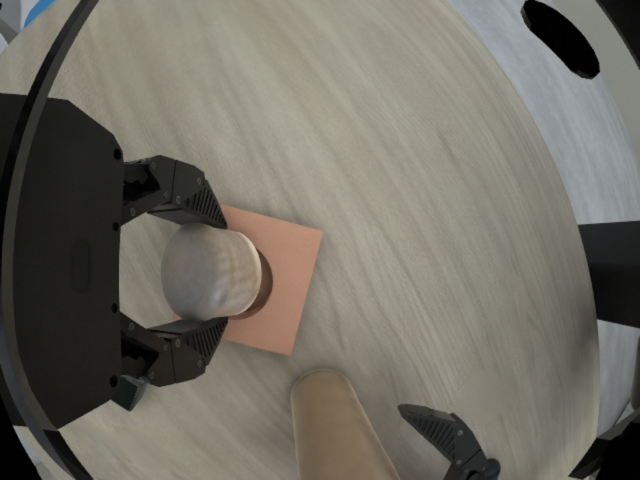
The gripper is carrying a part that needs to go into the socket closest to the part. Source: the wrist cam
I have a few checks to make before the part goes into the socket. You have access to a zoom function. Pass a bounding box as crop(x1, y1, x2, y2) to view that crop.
crop(120, 180, 310, 370)
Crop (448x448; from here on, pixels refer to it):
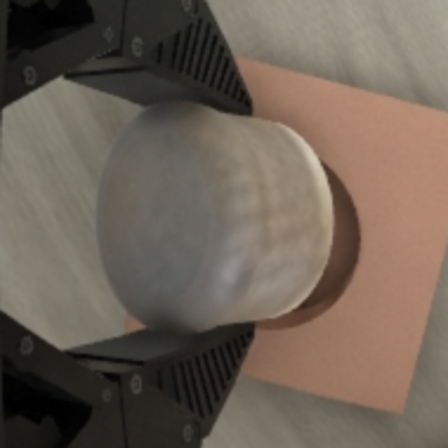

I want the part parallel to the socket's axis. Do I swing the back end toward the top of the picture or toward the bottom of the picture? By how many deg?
down, 5°

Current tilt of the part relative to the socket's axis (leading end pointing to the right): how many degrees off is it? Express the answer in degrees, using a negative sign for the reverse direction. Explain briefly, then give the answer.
Leading end at (255, 219)
30 mm back along its center line: (187, 218)
If it were straight, that would be at (235, 230)
The difference has a component of 51.3 px to the left
At about 3.32 px/mm, that's 51.3 / 3.32 = 15.5 mm
Its back end leans asin(15.5 / 30) = 31° that way, so its leading end points to the right
Answer: +31

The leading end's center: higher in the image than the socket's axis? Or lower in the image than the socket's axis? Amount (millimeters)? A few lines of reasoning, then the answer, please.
Leading end at (255, 219), socket at (265, 237)
Gap along the axis ≈ 16.4 mm
Pushed straight in, it lands at (264, 214)
Its miss has a component of 22.7 px toward the top of the picture
Scale that way ≈ 2.85 px/mm
Offset = 22.7 / 2.85 = 8.0 mm
Answer: higher, 8.0 mm

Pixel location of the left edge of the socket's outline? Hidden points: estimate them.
(175, 235)

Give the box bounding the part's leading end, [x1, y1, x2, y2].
[190, 120, 335, 317]

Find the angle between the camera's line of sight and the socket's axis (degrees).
13°

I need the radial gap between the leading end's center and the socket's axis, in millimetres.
8.0 mm
